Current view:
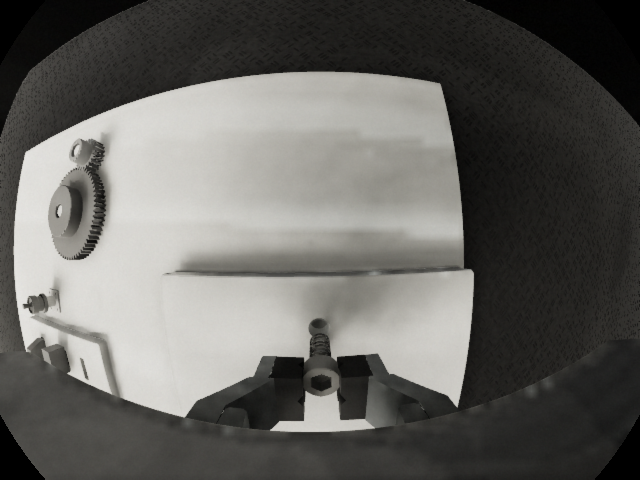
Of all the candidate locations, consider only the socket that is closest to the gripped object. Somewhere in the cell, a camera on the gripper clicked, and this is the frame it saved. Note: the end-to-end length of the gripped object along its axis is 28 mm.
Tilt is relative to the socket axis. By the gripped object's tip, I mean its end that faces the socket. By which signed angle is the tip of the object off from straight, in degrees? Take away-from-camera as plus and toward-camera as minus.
-10°

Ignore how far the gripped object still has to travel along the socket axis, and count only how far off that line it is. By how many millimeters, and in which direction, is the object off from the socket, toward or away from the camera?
5.1 mm away from the camera
